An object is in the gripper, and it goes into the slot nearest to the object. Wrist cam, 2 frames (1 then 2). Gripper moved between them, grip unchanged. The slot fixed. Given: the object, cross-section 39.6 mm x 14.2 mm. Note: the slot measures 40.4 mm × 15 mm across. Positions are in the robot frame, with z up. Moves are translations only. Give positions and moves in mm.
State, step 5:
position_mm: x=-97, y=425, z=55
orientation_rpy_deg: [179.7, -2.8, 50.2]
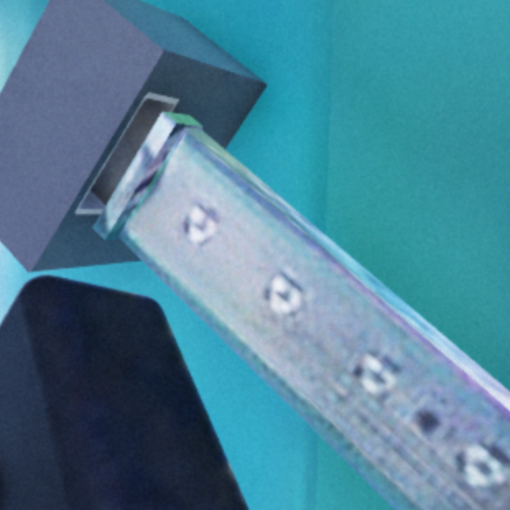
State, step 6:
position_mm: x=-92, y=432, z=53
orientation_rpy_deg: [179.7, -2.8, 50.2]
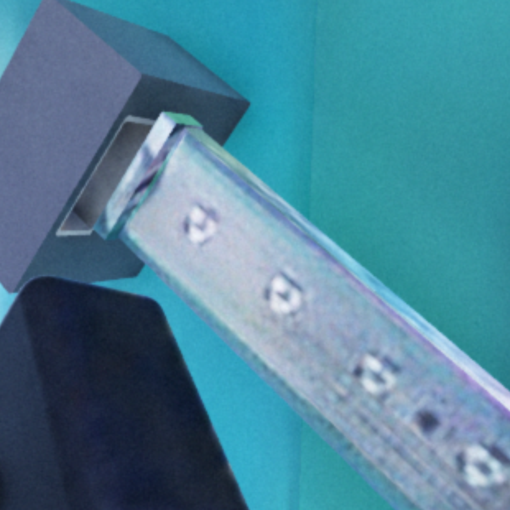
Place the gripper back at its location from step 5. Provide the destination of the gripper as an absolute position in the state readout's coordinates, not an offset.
x=-97, y=425, z=55
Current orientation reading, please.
[179.7, -2.8, 50.2]
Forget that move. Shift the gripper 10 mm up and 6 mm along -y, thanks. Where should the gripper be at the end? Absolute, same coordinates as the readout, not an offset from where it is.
x=-92, y=426, z=63
